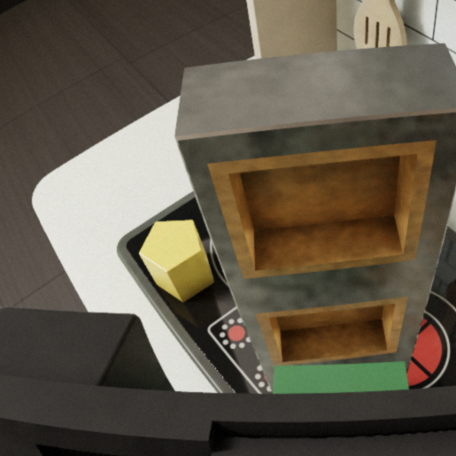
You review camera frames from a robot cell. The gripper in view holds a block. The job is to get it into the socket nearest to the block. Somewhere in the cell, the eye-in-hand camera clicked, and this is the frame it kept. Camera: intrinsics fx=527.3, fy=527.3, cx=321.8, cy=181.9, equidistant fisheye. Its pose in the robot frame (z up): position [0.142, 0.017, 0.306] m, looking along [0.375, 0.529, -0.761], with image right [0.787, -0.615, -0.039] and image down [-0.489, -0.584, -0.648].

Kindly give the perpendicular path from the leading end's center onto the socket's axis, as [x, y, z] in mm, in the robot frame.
[0.5, -0.3, -3.4]

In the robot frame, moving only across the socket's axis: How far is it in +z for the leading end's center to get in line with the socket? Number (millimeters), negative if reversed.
-3.4

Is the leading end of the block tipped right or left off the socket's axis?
Right

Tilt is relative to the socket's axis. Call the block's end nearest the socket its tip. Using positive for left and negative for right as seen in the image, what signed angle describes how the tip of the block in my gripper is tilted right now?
-4°

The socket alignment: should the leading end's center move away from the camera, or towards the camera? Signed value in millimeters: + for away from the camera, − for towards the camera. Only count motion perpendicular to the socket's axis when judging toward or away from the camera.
3.4

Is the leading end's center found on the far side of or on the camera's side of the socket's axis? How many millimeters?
Camera's side, 3.4 mm

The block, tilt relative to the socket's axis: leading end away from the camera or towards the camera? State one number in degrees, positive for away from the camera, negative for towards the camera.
14

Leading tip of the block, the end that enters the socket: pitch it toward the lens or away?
Toward the lens

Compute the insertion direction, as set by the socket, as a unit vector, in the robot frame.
[0.53, 0.85, 0.00]

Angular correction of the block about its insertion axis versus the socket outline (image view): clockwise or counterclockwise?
counterclockwise

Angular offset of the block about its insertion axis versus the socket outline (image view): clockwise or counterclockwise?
clockwise
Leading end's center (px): [339, 396]
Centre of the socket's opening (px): [333, 336]
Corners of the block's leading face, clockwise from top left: [274, 365], [405, 360], [394, 420], [284, 424]
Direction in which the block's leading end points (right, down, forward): [-0.02, -0.59, 0.81]
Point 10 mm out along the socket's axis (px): [337, 362]
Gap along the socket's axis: 22.9 mm
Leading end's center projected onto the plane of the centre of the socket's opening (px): [331, 332]
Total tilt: 14°
